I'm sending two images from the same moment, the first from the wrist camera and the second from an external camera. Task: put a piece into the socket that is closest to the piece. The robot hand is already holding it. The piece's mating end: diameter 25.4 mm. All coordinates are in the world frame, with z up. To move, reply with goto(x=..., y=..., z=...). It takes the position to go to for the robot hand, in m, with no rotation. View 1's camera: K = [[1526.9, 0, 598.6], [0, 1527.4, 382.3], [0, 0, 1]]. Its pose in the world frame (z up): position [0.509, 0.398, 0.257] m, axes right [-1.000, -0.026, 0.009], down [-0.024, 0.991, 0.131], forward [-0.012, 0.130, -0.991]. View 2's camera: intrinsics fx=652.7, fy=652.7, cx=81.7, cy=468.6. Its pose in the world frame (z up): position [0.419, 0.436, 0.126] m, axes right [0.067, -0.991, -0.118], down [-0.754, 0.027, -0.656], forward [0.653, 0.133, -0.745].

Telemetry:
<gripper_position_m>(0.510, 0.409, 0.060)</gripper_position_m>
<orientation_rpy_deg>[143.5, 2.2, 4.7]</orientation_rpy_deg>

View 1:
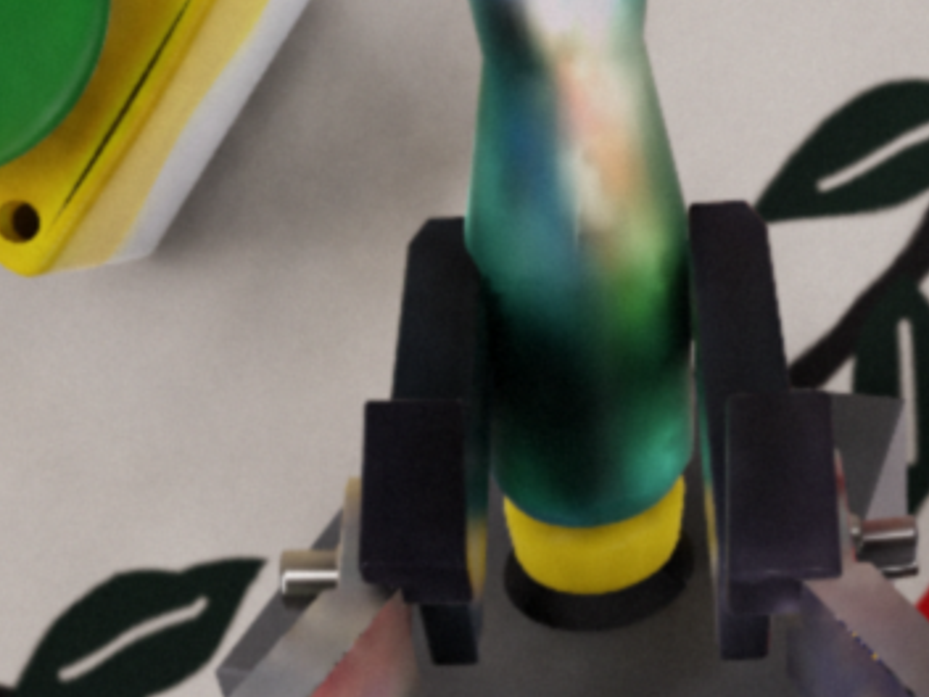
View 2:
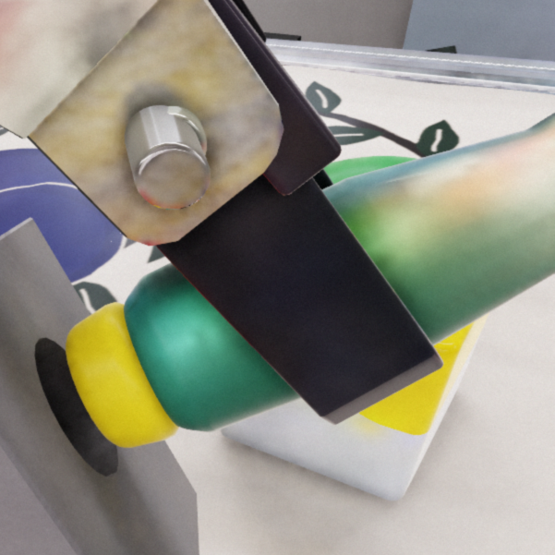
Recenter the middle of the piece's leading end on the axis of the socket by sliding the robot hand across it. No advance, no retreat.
goto(x=0.510, y=0.408, z=0.058)
